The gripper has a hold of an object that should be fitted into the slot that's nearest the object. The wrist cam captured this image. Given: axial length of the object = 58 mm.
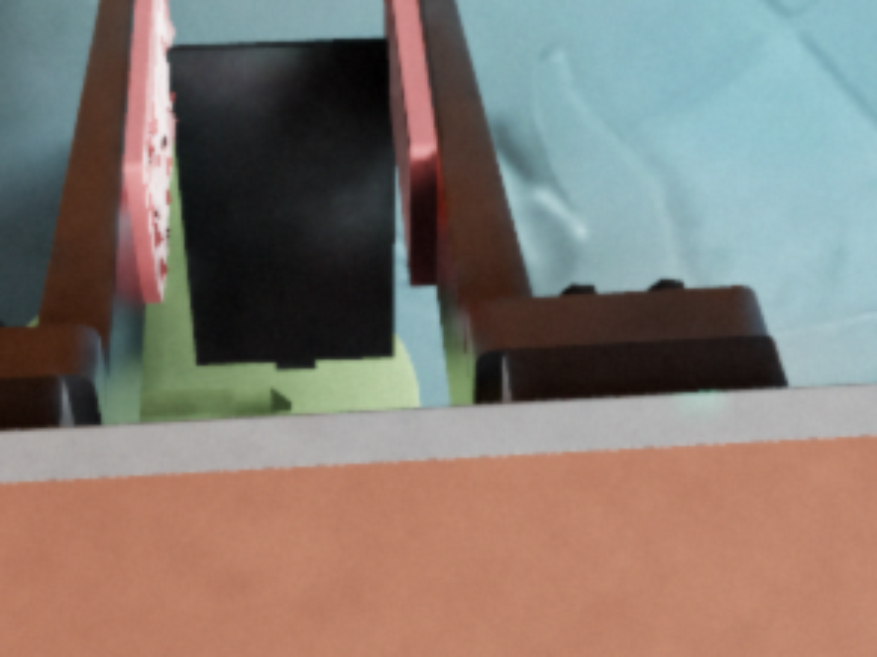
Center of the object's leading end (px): [296, 365]
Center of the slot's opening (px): [199, 401]
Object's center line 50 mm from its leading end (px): [282, 86]
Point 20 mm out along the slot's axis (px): [191, 317]
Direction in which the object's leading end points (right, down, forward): [0.03, 0.79, 0.61]

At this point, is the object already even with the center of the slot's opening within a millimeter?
No
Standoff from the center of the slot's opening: 29.7 mm
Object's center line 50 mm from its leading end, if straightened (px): [283, 97]
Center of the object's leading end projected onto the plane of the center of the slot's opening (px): [302, 494]

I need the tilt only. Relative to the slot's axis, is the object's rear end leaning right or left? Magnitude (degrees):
0°

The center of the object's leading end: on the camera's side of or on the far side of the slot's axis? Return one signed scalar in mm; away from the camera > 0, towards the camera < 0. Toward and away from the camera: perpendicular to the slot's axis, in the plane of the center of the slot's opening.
-20.9

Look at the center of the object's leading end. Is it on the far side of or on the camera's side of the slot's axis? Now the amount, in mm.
Camera's side, 20.9 mm

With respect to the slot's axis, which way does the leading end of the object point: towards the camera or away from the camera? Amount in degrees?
Towards, 3°

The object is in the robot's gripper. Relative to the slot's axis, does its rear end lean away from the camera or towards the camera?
Away
